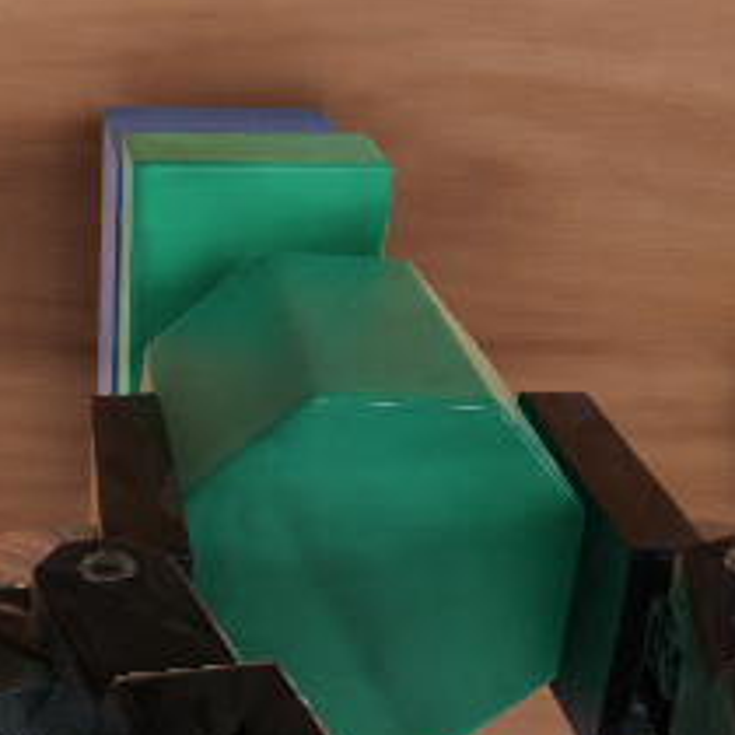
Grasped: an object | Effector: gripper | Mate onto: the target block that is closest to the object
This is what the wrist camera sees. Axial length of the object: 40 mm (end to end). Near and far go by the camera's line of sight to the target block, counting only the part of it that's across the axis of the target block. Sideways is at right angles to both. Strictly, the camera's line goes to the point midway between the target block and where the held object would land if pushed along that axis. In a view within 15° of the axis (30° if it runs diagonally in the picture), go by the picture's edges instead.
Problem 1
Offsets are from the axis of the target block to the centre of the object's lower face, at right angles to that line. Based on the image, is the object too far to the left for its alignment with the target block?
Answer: No

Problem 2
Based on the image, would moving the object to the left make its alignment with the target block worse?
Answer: No

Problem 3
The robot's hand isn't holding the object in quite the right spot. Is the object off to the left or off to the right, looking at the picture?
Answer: It's off to the right.
